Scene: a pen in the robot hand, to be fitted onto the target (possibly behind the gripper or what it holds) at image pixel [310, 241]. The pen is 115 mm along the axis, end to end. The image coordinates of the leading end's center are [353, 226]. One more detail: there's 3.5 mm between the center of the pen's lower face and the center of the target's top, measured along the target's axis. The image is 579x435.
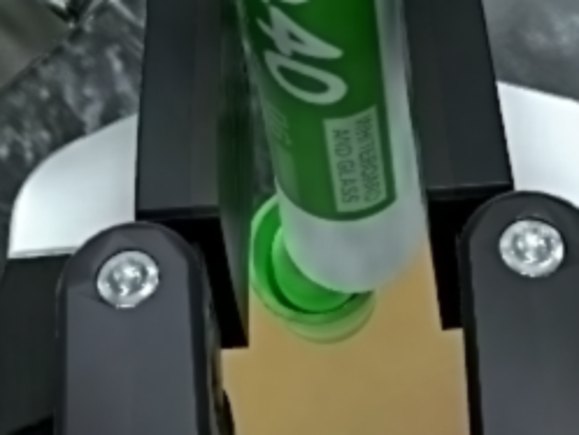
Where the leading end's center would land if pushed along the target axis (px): [354, 233]
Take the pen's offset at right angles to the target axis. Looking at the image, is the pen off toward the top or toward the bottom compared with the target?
It's off toward the top of the image.
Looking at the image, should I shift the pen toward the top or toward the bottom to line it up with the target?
Shift it toward the bottom of the image.
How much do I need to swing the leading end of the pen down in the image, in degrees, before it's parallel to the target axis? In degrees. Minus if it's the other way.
-13
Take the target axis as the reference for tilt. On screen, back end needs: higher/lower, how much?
Lower, 13°
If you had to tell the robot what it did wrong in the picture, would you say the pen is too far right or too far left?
I'd say it's too far right.
